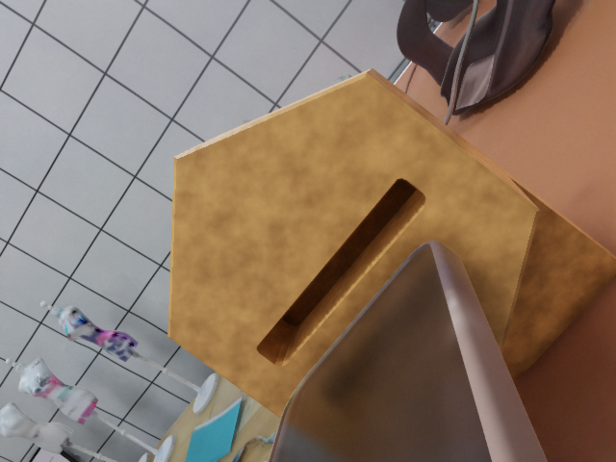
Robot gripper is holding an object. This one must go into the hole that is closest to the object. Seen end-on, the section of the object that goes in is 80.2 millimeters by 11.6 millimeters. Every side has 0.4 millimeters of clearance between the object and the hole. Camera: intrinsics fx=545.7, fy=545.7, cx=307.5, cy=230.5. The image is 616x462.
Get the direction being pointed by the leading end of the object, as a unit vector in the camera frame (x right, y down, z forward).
[0.13, -0.27, 0.95]
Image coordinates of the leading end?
[367, 327]
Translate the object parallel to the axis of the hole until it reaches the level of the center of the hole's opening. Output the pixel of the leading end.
[367, 323]
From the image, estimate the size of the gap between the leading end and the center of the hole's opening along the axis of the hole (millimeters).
3
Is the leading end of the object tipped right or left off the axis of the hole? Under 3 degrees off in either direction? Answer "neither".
neither
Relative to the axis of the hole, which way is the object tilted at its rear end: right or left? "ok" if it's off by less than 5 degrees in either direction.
ok
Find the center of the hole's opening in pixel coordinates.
[336, 280]
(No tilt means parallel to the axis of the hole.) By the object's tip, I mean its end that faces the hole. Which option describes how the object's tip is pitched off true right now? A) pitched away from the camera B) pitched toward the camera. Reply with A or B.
A
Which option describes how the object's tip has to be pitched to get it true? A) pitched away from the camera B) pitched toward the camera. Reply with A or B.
B
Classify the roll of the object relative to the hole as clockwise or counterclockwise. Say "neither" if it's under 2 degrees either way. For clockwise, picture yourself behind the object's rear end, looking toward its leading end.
neither
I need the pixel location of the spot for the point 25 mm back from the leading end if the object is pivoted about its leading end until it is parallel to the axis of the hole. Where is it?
[363, 368]
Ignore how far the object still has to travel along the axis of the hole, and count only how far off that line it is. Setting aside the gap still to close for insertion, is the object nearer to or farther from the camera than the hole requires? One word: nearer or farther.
farther
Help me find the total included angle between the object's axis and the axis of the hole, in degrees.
2
